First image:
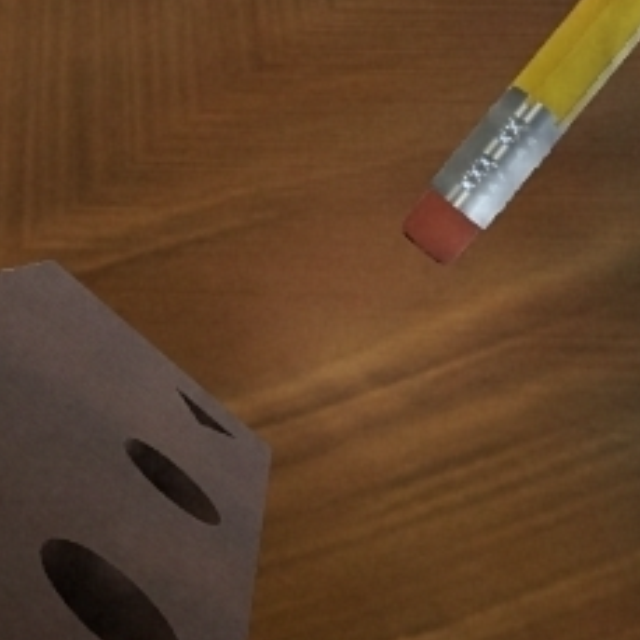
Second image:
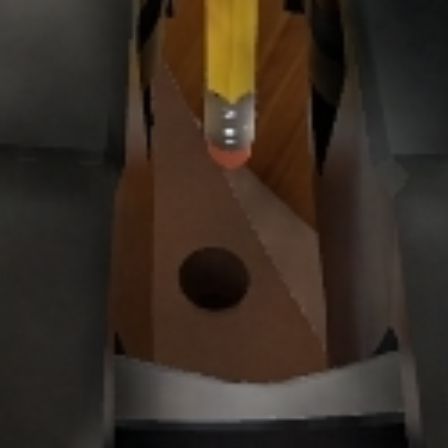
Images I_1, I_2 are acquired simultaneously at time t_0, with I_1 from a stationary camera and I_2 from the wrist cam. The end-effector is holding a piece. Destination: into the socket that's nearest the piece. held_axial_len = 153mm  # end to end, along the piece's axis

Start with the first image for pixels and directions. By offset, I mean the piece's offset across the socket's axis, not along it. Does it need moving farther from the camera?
No.
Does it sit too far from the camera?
Yes.
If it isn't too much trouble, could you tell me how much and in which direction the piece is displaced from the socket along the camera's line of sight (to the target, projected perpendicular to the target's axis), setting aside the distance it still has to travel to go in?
5 mm away from the camera
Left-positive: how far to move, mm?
4 mm
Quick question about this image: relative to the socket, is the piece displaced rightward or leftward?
It's displaced rightward.
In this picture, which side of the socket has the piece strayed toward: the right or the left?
It has strayed toward the right.
